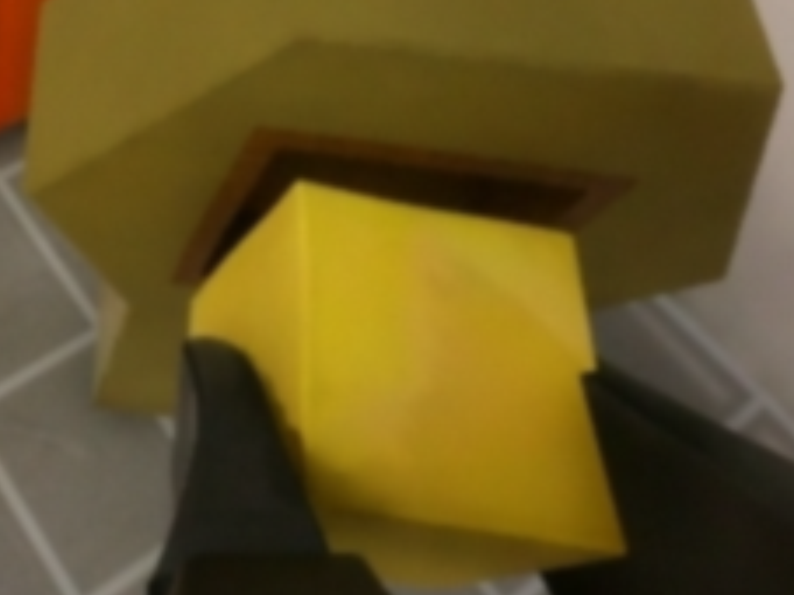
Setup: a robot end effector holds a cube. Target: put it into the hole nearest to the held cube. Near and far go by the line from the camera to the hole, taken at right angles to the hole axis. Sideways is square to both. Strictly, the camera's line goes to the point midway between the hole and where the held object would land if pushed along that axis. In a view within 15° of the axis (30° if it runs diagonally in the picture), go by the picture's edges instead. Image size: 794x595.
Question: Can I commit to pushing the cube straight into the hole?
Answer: Not yet. Turn the cube 7 deg anticlockwise, as seen from its tail end. Move the cube 8.4 mm away from the viewer. Then slide it straight in.
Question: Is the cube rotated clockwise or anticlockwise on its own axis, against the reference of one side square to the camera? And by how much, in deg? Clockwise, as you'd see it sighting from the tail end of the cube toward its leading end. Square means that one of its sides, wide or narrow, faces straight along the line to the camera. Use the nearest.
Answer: Clockwise, 30 deg
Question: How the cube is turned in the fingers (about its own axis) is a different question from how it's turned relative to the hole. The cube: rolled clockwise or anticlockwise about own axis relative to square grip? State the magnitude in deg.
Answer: Clockwise, 9 deg
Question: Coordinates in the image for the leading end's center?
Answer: (363, 264)
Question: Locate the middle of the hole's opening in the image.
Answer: (373, 238)
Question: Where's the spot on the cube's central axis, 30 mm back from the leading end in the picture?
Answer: (385, 508)
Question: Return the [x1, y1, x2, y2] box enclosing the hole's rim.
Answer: [195, 147, 604, 308]
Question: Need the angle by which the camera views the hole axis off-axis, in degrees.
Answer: 65 deg
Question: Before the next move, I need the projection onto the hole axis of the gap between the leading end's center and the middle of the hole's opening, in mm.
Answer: 7.6 mm
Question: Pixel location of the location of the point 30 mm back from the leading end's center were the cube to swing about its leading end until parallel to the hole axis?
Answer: (385, 508)
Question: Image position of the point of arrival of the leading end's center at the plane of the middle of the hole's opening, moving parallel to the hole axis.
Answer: (358, 211)
